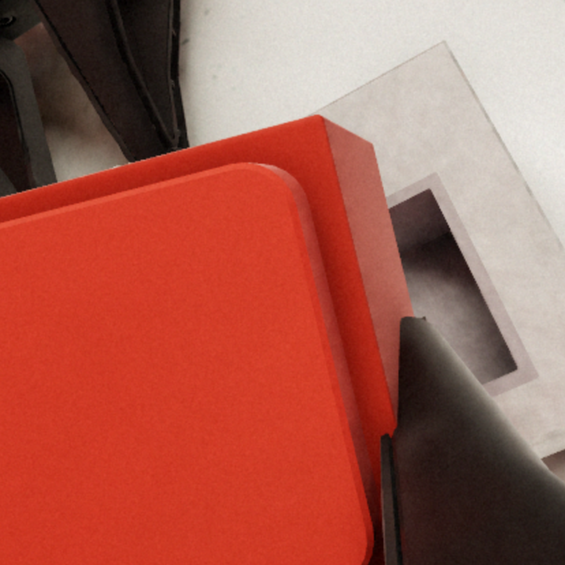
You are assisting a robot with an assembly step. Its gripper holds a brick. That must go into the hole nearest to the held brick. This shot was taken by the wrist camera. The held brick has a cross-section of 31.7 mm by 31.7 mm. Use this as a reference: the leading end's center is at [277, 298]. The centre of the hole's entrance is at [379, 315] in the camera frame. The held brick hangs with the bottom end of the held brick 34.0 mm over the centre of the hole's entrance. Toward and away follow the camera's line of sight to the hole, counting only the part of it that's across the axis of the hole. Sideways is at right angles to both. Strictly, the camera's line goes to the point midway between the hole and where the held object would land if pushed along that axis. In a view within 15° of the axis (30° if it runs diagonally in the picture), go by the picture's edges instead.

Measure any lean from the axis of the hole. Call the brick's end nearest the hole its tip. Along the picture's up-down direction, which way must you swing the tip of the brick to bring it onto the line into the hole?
Downward

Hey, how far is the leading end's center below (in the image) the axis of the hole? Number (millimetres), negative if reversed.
5.3

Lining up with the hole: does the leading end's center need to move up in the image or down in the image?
up

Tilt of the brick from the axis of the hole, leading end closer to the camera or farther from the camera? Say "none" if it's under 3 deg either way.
farther

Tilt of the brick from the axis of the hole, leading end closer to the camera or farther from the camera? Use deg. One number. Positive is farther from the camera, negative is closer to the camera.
22

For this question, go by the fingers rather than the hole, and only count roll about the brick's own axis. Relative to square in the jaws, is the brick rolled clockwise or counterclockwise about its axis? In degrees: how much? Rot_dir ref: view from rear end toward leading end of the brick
clockwise, 13 deg

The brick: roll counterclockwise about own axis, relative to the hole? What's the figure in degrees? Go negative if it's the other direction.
-13

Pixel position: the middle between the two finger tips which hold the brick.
[277, 419]

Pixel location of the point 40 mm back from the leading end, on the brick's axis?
[148, 392]

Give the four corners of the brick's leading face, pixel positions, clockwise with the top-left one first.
[131, 202], [372, 141], [436, 403], [186, 447]

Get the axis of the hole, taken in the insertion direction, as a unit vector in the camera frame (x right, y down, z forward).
[0.41, 0.36, 0.84]

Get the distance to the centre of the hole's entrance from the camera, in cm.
12.1 cm

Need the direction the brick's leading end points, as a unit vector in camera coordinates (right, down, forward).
[0.20, -0.01, 0.98]

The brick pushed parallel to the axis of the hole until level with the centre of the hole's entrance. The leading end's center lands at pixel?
[366, 345]

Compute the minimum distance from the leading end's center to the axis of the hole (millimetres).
5.4 mm
